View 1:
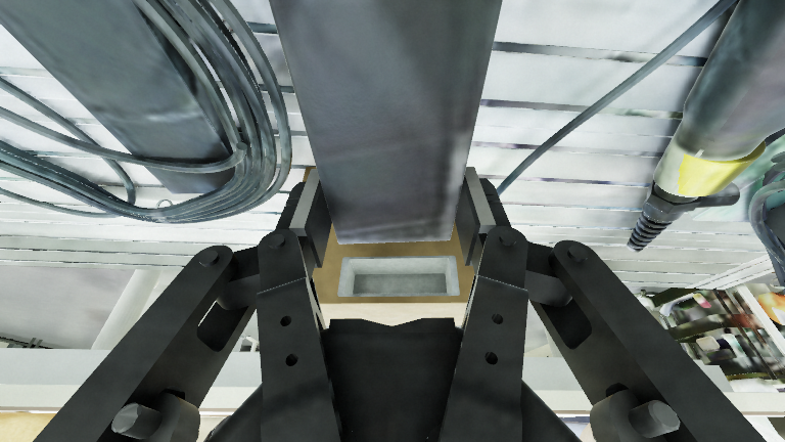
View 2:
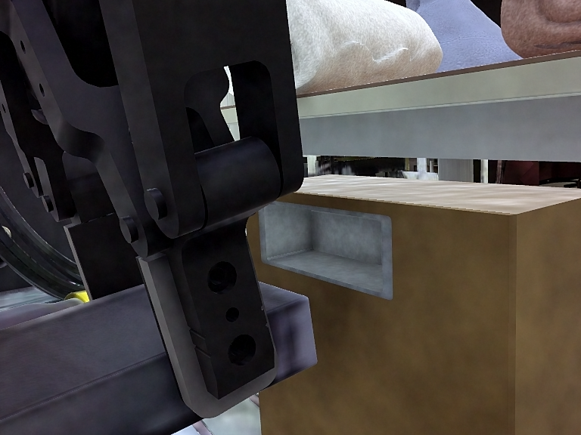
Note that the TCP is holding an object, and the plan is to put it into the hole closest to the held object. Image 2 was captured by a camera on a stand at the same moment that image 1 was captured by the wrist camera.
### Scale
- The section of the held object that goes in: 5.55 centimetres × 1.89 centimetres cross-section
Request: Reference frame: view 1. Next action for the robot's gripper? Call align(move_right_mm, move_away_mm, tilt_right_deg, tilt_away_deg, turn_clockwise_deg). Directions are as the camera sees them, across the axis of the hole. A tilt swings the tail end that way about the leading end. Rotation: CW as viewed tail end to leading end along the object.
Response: align(0.1, -14.8, 0, -6, 1)
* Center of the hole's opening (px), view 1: [398, 275]
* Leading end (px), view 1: [394, 228]
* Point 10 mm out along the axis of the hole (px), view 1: [397, 267]
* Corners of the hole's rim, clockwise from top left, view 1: [348, 259], [448, 257], [453, 293], [344, 294]
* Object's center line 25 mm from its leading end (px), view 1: [391, 192]
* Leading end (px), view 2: [255, 307]
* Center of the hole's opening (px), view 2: [316, 242]
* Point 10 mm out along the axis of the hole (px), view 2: [290, 248]
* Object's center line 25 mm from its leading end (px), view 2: [177, 339]
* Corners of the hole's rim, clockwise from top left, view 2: [263, 203], [381, 219], [383, 293], [267, 260]
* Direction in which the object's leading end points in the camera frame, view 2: [0.79, -0.25, 0.57]
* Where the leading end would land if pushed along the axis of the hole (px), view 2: [320, 288]
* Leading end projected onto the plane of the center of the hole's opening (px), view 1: [396, 251]
